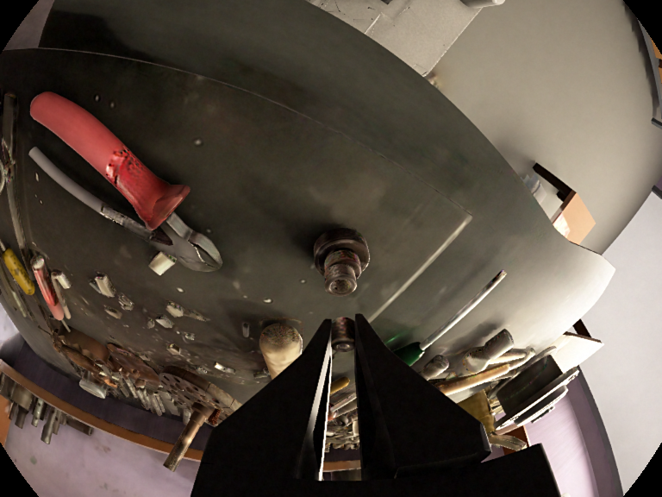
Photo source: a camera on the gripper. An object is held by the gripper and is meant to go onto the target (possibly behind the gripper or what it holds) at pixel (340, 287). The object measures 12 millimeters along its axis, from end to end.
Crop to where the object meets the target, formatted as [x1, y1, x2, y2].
[290, 250, 400, 360]
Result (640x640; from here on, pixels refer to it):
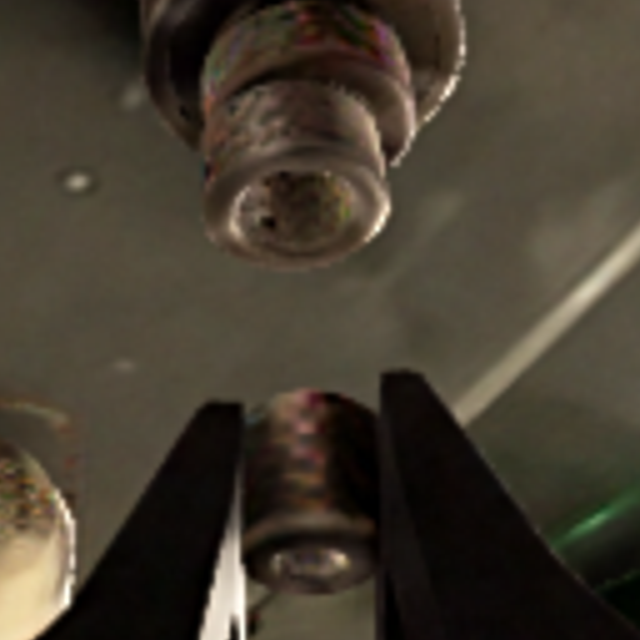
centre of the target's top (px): (297, 216)
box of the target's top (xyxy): [203, 151, 389, 276]
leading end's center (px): (311, 425)
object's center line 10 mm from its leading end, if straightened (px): (324, 537)

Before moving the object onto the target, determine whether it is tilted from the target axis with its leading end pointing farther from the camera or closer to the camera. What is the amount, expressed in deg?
1 degree closer
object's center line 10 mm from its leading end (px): (311, 539)
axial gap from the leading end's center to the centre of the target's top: 19.9 mm
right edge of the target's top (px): (390, 204)
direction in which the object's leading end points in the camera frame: [0.02, -0.66, 0.75]
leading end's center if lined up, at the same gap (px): (321, 411)
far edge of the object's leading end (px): (315, 463)
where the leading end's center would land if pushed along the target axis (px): (288, 231)
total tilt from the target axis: 5 degrees
